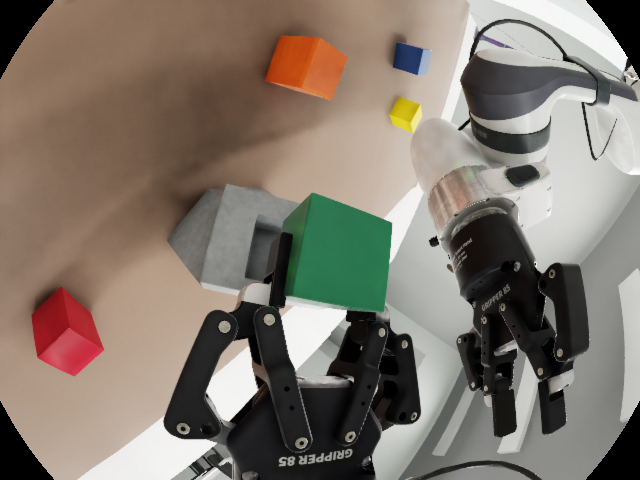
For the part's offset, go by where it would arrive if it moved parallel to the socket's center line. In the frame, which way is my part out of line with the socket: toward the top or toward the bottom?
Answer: bottom
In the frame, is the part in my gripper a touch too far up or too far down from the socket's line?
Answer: down
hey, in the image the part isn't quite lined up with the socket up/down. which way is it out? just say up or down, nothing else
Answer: down
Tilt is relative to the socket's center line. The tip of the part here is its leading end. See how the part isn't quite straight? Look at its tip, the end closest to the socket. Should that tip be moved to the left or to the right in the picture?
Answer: Right
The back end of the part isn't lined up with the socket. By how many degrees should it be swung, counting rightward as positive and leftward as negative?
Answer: -2°
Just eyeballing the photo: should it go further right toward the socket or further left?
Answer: It should go further left.
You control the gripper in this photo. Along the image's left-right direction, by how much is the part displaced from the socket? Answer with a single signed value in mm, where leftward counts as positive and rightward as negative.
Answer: -11.3 mm
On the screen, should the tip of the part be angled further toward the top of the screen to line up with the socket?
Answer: No
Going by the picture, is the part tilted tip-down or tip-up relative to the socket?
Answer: tip-up
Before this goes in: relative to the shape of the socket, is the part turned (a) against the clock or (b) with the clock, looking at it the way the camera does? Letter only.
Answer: b
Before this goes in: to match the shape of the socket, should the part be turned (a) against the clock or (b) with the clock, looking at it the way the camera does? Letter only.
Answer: a
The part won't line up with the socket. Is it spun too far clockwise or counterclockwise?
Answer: It's spun 2° too far clockwise.
